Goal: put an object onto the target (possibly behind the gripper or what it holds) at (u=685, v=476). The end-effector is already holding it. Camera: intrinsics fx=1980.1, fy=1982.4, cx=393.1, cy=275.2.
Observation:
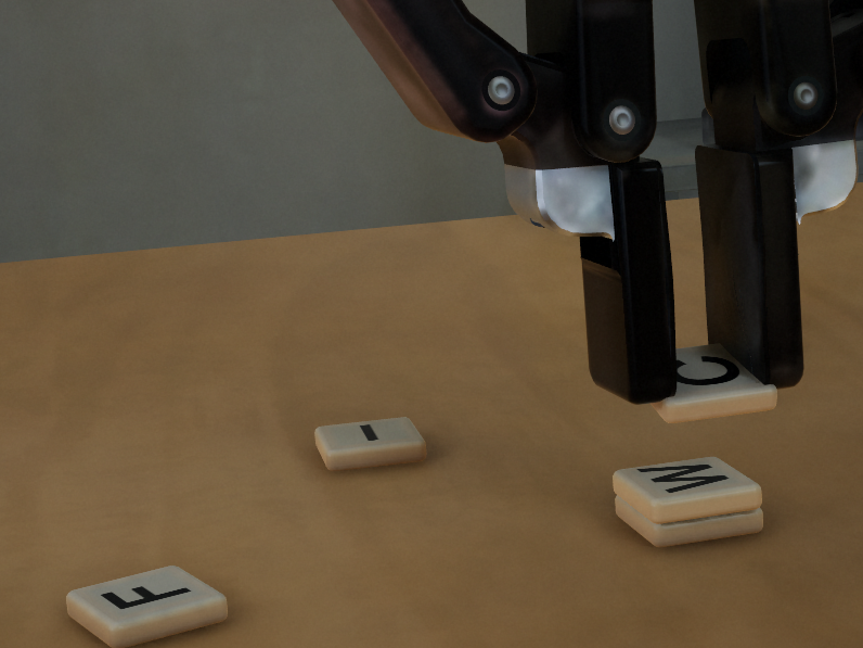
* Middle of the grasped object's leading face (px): (700, 393)
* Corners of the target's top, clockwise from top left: (609, 469), (716, 453), (764, 484), (651, 501)
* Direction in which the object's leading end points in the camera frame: [0.02, 0.92, 0.39]
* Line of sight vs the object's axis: 64°
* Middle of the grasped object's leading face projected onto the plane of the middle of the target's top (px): (703, 474)
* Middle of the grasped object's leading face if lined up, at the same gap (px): (681, 395)
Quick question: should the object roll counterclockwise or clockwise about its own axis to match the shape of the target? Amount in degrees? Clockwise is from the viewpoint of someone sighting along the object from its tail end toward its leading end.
1° counterclockwise
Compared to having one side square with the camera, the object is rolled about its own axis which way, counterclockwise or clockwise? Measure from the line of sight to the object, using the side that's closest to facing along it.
Counterclockwise
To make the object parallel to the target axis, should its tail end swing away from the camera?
Yes
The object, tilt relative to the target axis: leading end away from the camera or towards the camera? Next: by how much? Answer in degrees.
11° away
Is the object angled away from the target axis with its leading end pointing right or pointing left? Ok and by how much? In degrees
4° left
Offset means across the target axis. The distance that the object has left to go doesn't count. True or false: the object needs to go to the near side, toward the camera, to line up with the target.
True
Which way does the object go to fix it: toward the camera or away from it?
Toward the camera, 1 mm.
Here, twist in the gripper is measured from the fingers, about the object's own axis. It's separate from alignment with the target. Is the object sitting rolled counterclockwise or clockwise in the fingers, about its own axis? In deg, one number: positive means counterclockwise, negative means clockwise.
-1
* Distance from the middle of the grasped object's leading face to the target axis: 3 mm
